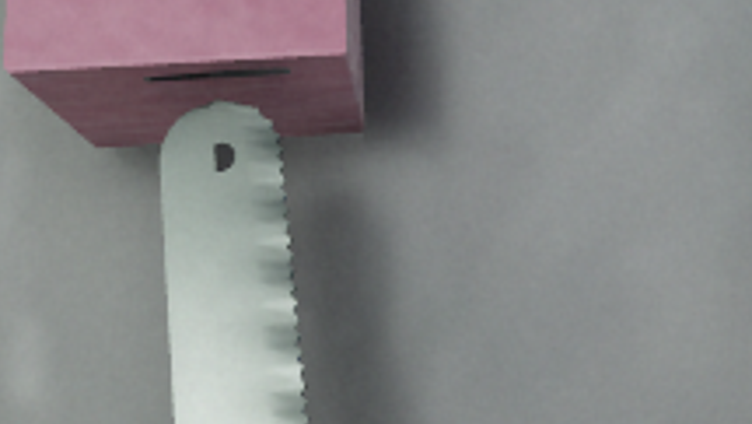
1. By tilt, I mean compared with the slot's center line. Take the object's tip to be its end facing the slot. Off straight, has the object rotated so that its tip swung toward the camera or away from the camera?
Away from the camera
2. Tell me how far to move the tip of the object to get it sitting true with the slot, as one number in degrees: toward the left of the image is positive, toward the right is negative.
-4°
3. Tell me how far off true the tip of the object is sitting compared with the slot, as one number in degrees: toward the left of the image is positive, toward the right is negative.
4°
